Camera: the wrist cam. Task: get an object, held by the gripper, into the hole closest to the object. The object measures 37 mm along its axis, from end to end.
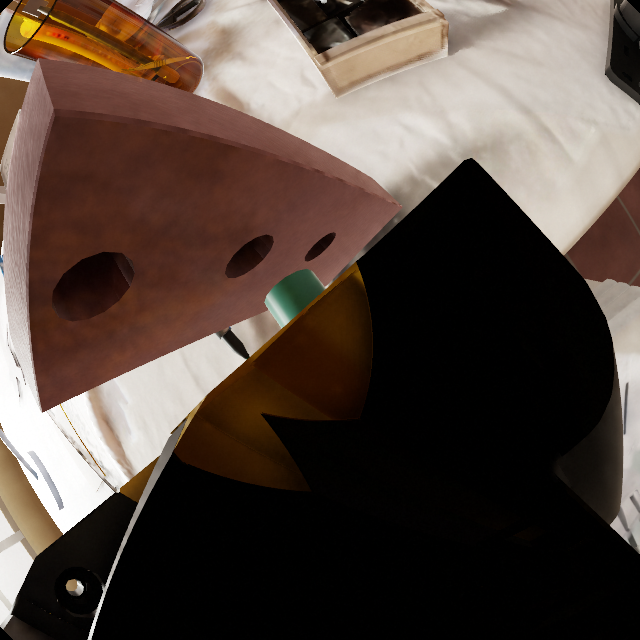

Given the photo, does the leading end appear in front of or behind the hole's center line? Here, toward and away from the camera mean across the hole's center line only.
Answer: in front
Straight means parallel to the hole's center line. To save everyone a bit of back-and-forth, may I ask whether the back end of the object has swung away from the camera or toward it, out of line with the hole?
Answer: Toward
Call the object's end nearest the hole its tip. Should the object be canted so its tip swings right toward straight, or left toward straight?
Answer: Left
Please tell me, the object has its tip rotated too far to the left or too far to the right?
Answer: Too far to the right.
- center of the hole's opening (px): (250, 257)
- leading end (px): (288, 288)
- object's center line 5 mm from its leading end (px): (299, 302)
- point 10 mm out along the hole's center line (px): (271, 282)
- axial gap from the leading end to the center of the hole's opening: 14.9 mm
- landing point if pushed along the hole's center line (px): (254, 248)
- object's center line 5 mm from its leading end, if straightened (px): (301, 302)
